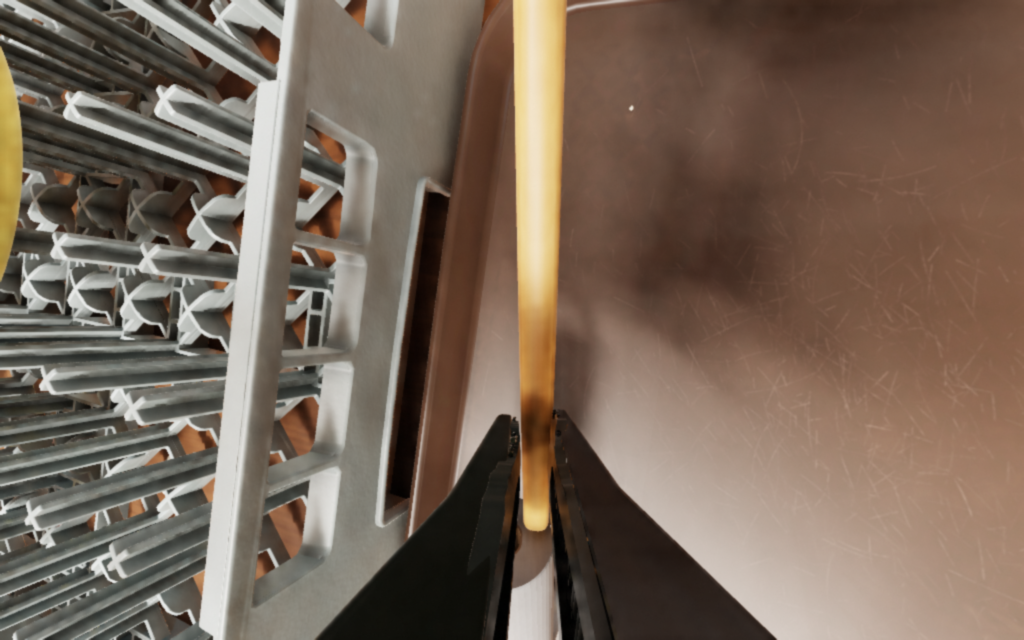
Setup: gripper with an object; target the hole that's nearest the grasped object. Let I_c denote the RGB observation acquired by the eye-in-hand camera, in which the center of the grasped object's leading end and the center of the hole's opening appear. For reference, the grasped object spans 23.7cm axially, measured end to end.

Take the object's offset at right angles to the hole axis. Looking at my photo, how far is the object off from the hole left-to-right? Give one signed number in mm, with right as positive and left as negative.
+9.4 mm

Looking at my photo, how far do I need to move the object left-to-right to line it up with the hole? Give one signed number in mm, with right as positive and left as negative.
-9.4 mm

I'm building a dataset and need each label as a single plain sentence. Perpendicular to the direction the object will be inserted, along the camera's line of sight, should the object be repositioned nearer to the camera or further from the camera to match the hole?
It should be repositioned nearer to the camera.

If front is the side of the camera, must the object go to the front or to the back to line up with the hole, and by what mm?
To the front, 4.4 mm.

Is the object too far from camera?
Yes
